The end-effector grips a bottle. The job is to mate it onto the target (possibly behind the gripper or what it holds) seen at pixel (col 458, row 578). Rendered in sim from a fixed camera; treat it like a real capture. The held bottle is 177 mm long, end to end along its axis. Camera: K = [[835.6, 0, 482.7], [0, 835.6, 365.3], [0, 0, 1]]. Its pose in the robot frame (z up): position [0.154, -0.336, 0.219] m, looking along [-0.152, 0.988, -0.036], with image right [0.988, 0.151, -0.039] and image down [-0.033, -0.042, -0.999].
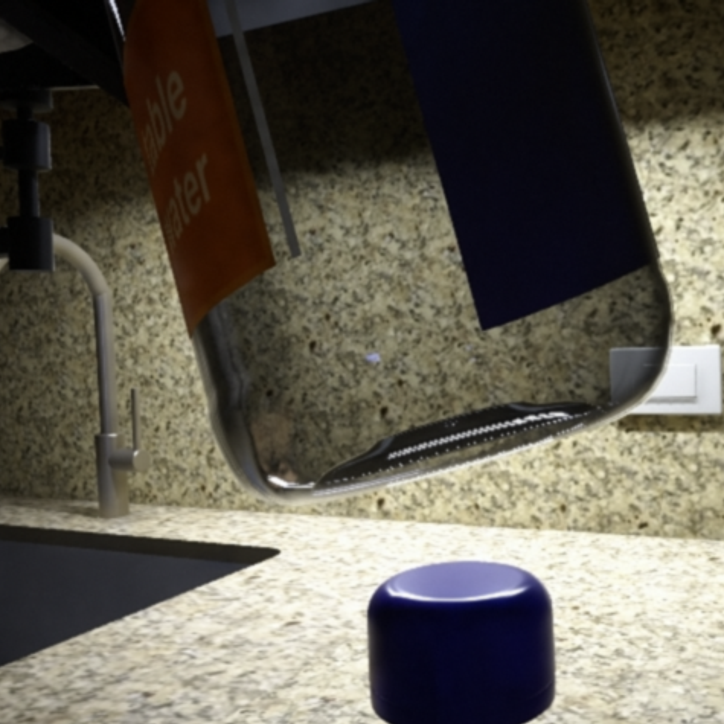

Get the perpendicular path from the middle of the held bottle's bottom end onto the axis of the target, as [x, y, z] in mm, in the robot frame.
[-3.8, 15.5, 0.0]
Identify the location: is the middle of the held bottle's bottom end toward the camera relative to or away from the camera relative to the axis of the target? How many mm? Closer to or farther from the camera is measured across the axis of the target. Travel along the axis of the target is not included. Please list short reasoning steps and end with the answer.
Lower end at (459, 458), target at (458, 578)
Gap along the axis ≈ 22.2 mm
Pushed straight on, it lands at (465, 609)
Its miss has a component of 31.3 px toward the camera
Scale that way ≈ 1.96 px/mm
Offset = 31.3 / 1.96 = 16.0 mm
Answer: 16.0 mm toward
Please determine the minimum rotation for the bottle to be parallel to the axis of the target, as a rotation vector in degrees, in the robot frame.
[3, 13, 0]
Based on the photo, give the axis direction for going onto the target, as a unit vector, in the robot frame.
[0.00, 0.00, -1.00]
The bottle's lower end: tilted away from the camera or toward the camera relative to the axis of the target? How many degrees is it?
5° toward
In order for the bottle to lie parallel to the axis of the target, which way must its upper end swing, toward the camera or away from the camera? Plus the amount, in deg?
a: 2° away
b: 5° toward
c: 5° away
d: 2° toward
b
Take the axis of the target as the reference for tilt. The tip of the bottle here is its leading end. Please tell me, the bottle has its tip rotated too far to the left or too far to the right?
Too far to the right.
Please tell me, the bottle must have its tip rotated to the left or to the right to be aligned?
To the left.
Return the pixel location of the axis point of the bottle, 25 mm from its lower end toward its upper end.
(415, 294)
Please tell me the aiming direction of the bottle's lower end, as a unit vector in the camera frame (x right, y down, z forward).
[0.26, 0.96, -0.05]
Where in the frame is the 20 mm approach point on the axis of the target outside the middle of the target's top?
(454, 458)
